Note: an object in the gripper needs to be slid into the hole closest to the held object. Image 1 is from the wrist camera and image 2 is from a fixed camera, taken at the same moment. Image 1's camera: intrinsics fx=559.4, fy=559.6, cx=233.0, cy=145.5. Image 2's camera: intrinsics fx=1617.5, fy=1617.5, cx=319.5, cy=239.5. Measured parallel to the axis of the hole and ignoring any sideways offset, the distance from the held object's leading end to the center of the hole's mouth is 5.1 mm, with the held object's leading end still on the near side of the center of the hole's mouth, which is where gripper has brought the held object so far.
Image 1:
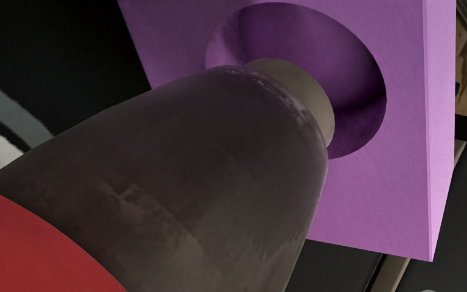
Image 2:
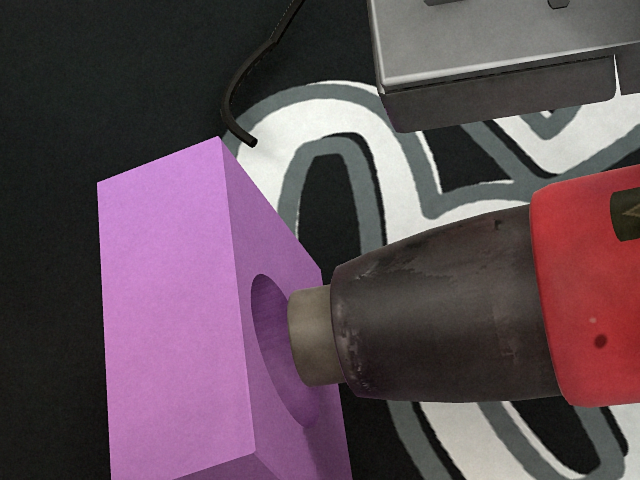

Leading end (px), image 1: (282, 108)
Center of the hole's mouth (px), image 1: (290, 88)
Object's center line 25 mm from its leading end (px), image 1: (233, 158)
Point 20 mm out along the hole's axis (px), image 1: (263, 134)
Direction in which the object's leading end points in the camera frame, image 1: [0.54, -0.54, 0.65]
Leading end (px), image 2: (300, 339)
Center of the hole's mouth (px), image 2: (286, 350)
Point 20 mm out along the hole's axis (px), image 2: (342, 331)
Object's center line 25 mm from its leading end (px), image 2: (375, 327)
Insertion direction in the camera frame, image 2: [-0.91, 0.33, 0.24]
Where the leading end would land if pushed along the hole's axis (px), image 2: (286, 344)
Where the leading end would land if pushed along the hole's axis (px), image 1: (289, 98)
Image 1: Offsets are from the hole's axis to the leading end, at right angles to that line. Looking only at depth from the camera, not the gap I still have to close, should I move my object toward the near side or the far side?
Toward the near side.
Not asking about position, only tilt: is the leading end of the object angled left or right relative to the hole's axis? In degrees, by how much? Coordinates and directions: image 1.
Right, 10 degrees
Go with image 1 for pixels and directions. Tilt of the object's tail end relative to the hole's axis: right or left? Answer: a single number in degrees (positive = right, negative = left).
-10
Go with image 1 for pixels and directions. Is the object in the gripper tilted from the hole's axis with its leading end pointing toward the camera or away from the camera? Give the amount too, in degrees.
Away, 1 degree
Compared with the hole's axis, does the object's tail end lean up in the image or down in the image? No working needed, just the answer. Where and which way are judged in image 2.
Down
